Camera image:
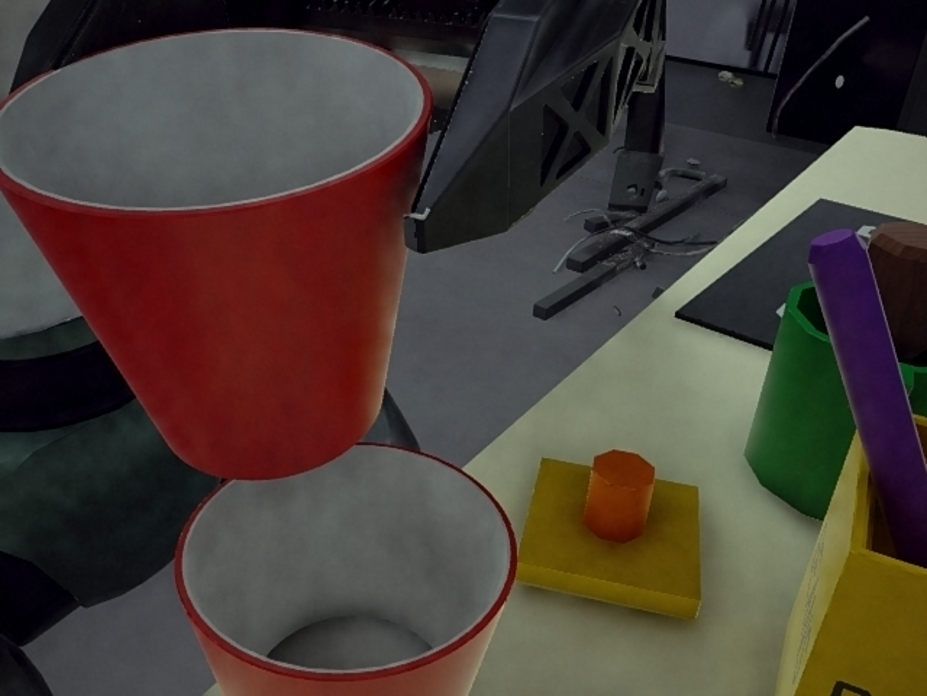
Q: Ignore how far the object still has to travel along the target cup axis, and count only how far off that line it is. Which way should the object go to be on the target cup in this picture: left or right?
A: right

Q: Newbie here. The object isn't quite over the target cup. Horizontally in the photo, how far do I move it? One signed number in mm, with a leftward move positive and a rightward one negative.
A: -11.5 mm

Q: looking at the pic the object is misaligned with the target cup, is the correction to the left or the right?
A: to the right

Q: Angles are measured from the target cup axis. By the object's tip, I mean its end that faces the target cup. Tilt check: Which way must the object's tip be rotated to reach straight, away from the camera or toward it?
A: The tip must be rotated 9.4° toward the camera.

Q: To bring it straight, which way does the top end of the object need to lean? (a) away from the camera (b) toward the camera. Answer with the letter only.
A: a

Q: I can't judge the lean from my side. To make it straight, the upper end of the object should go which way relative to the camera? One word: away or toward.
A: away

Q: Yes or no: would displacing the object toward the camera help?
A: Yes

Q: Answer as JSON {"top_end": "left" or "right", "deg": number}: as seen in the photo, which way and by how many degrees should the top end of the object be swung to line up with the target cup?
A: {"top_end": "right", "deg": 5.5}

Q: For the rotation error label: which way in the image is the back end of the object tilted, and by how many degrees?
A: Left, 5.5°

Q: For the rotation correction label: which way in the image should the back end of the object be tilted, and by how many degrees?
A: Right, 5.5°
